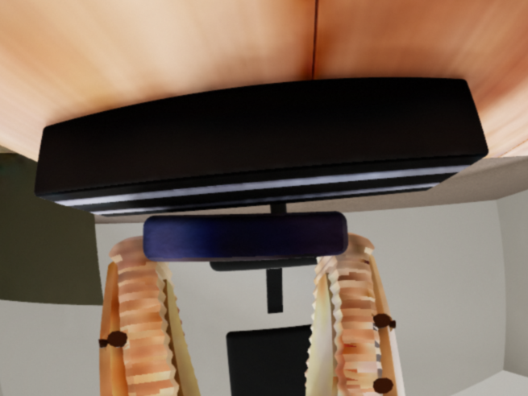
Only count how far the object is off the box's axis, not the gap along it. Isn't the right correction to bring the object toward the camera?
Yes
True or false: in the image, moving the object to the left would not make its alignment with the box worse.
False
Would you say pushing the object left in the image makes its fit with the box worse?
Yes
